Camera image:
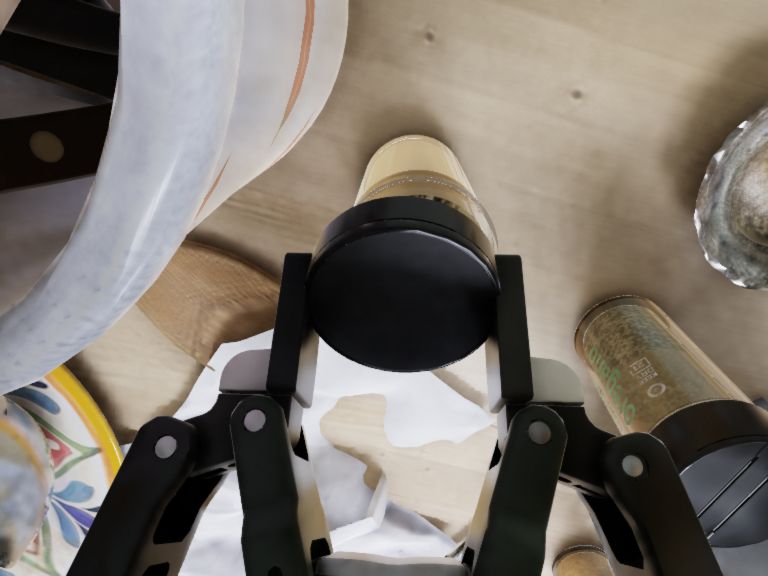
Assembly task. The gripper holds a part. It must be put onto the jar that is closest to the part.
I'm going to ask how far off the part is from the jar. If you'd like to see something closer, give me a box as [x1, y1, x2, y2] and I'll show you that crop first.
[220, 80, 520, 380]
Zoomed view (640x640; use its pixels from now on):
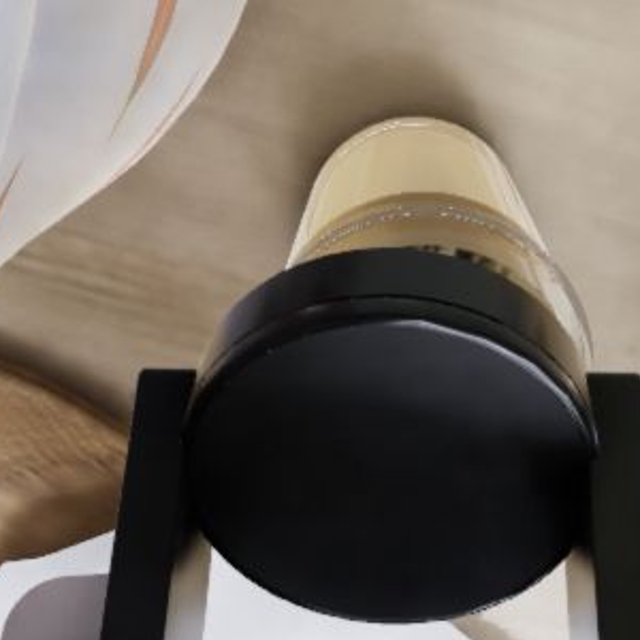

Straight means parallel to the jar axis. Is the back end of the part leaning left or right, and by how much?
Left, 2°

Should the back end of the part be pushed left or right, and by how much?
Right, 2°

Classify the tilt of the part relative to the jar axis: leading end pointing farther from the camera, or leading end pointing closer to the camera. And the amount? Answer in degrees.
closer, 15°

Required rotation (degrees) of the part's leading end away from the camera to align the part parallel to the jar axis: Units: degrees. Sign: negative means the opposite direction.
15
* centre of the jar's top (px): (423, 396)
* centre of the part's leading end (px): (390, 420)
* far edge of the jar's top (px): (425, 543)
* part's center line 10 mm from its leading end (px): (387, 472)
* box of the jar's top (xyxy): [255, 229, 595, 543]
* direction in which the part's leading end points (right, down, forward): [0.07, -0.65, 0.76]
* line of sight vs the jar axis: 23°
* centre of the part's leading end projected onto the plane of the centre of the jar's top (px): (391, 395)
